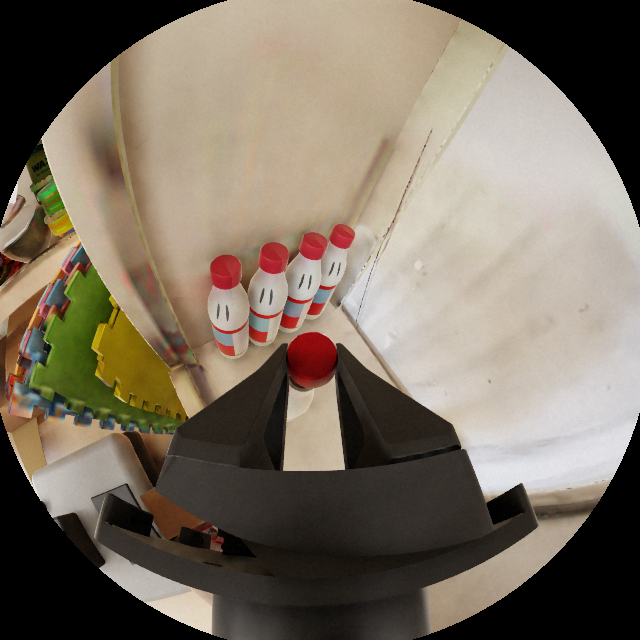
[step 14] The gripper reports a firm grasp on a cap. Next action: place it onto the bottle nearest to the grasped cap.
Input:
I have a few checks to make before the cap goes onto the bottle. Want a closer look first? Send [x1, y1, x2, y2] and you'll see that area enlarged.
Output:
[250, 330, 350, 430]
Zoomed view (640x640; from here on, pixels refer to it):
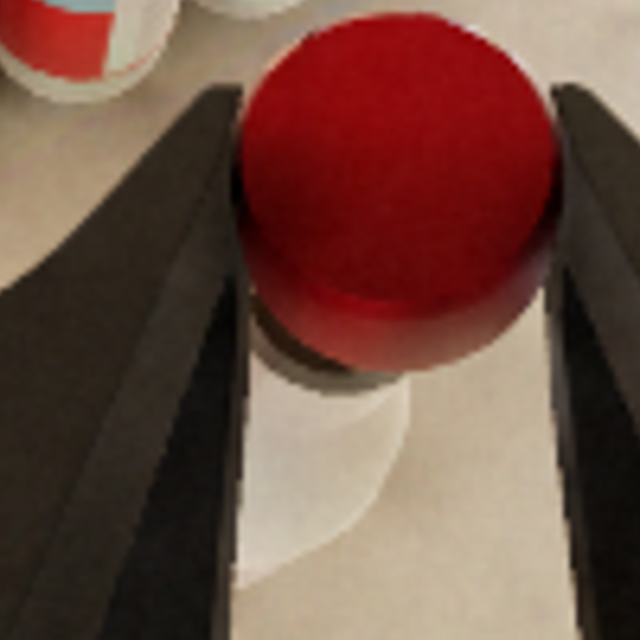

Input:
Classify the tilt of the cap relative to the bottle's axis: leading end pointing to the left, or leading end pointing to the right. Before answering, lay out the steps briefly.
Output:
Leading end at [397, 221]
10 mm back along its center line: [397, 175]
If it were straight, that would be at [431, 177]
The difference has a component of 33.4 px to the left
At about 13.24 px/mm, that's 33.4 / 13.24 = 2.5 mm
Its tail end leans asin(2.5 / 10) = 14° that way, so its leading end points to the right
Answer: right

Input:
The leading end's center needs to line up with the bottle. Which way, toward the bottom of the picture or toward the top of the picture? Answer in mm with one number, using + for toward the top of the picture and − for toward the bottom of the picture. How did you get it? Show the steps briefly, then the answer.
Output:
Leading end at [397, 221], bottle at [336, 287]
Gap along the axis ≈ 23.5 mm
Pushed straight on, it lands at [335, 302]
Its miss has a component of 15.4 px toward the bottom of the picture
Scale that way ≈ 10.08 px/mm
Offset = 15.4 / 10.08 = 1.5 mm
Answer: +1.5
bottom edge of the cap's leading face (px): [395, 374]
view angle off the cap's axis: 20°
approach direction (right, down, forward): [-0.28, 0.49, 0.82]
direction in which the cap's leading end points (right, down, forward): [-0.03, 0.52, 0.85]
